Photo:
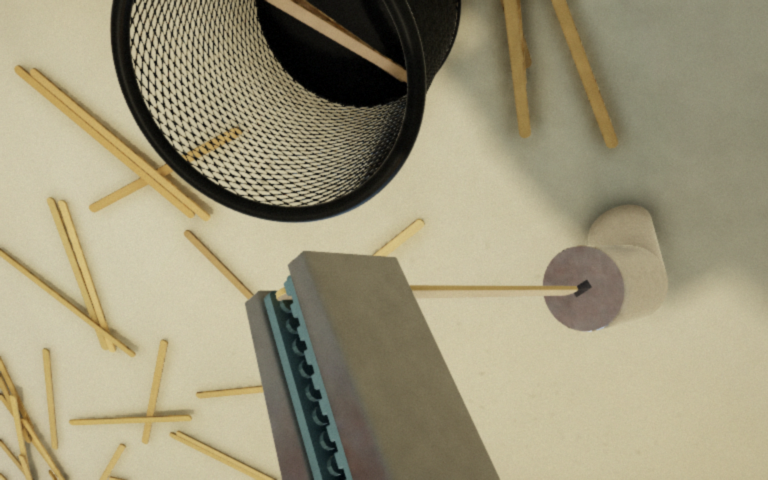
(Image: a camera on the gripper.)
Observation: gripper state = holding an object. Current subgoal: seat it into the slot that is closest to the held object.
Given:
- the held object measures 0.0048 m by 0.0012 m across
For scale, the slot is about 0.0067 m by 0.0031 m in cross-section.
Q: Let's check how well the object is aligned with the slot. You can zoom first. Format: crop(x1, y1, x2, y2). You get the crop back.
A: crop(540, 210, 680, 350)
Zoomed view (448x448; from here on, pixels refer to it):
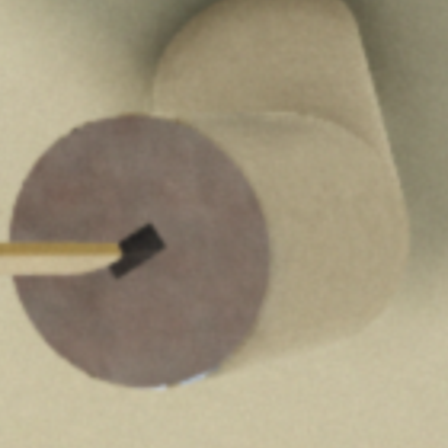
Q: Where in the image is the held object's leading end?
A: (106, 258)
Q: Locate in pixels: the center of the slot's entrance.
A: (133, 251)
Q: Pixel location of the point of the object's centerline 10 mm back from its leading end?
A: (55, 258)
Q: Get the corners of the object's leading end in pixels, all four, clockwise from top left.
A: (84, 262), (125, 242), (130, 254), (89, 273)
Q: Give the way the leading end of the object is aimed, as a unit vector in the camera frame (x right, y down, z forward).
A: [0.69, 0.06, 0.72]
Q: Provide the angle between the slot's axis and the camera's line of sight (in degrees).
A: 24°
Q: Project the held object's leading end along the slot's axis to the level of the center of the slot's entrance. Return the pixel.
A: (202, 246)
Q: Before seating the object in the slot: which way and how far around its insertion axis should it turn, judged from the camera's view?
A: counterclockwise 8°
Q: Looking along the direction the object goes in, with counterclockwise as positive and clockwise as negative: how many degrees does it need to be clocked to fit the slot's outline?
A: 8°
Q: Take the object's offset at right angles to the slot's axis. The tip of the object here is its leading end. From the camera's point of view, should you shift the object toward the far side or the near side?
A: The far side
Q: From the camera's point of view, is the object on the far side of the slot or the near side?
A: The near side
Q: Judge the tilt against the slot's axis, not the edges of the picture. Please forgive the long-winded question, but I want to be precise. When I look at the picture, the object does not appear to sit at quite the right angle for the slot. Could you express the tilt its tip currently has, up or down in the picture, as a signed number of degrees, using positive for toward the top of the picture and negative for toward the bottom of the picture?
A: -3°
